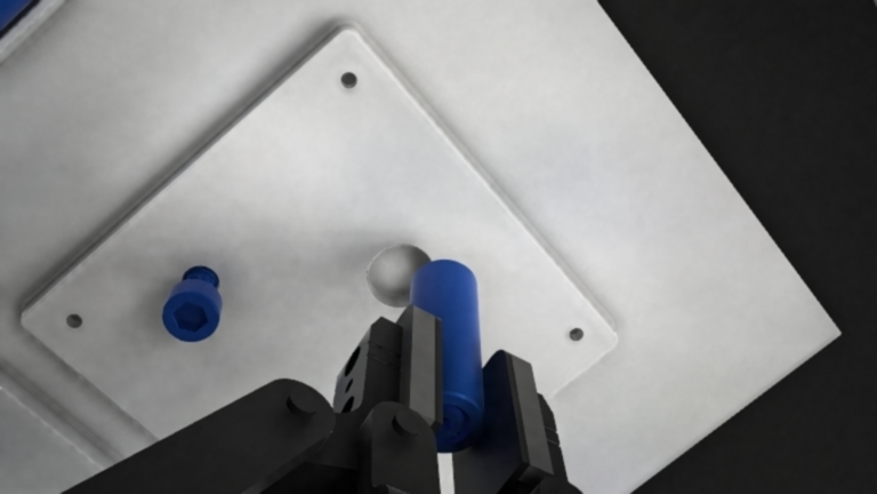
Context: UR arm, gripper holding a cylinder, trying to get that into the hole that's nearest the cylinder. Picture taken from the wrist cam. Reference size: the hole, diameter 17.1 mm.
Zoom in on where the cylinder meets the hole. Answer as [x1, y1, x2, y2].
[290, 160, 620, 490]
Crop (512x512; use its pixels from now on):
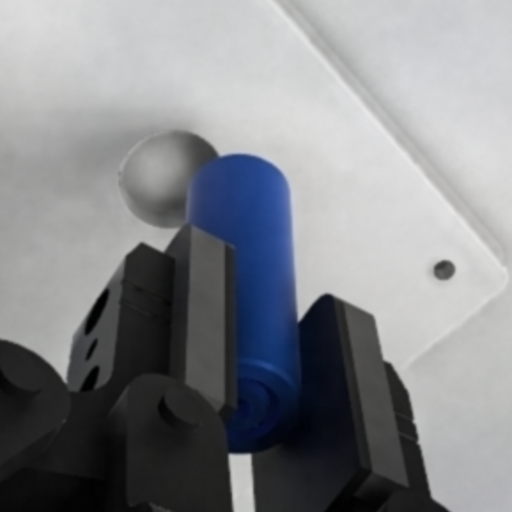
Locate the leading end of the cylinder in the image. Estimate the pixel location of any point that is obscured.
[239, 196]
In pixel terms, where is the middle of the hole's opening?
[171, 180]
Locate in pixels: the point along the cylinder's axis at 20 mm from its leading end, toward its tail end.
[239, 272]
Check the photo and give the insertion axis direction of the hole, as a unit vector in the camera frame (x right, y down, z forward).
[-0.12, -0.35, 0.93]
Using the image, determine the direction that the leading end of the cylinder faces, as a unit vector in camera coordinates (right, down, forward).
[0.01, -0.51, 0.86]
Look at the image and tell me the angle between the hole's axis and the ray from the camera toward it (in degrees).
23
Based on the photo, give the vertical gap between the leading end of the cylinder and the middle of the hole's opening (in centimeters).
1.3
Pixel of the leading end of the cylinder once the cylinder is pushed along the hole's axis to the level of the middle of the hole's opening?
[229, 165]
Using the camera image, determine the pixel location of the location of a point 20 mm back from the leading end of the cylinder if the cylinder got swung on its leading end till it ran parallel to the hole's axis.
[257, 251]
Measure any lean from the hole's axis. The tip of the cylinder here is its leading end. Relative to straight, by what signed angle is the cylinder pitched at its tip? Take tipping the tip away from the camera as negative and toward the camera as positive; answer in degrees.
+8°
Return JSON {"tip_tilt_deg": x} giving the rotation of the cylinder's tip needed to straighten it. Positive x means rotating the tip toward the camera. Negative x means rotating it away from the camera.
{"tip_tilt_deg": -8}
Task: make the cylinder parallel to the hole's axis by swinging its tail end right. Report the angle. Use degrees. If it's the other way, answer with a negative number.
9
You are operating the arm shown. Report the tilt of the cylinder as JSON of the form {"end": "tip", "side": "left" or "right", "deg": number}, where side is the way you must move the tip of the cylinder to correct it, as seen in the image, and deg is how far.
{"end": "tip", "side": "left", "deg": 9}
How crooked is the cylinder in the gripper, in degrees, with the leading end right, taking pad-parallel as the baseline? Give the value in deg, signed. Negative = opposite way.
0
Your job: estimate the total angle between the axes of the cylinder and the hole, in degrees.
12
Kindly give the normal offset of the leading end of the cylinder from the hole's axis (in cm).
1.0
